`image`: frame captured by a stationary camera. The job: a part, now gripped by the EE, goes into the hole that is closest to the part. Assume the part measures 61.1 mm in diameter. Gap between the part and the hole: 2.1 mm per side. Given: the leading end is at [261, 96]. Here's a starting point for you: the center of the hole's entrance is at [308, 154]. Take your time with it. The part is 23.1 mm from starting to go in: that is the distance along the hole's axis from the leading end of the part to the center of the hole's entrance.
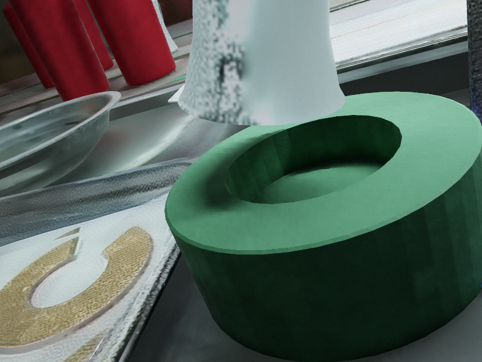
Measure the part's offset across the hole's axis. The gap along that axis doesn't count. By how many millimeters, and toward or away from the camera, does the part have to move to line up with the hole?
10.9 mm toward the camera.

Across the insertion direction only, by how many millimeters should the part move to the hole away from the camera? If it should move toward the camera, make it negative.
-10.9 mm

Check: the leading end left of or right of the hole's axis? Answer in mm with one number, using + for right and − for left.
-10.3

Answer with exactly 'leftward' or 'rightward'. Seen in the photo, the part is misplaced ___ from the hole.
leftward

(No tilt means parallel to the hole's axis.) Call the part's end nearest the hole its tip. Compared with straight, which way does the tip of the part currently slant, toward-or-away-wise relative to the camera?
Away from the camera

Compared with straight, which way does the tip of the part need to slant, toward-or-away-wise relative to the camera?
Toward the camera

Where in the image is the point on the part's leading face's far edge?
[257, 75]

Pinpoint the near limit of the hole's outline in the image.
[324, 195]

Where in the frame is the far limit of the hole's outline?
[297, 125]

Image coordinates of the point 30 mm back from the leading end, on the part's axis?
[260, 10]

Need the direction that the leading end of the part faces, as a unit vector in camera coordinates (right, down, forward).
[0.02, 0.89, 0.46]

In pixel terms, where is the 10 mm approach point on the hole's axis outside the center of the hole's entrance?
[301, 129]

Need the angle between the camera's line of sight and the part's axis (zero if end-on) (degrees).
73°

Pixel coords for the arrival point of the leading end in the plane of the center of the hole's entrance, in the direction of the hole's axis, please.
[279, 151]

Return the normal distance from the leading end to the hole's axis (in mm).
15.0 mm
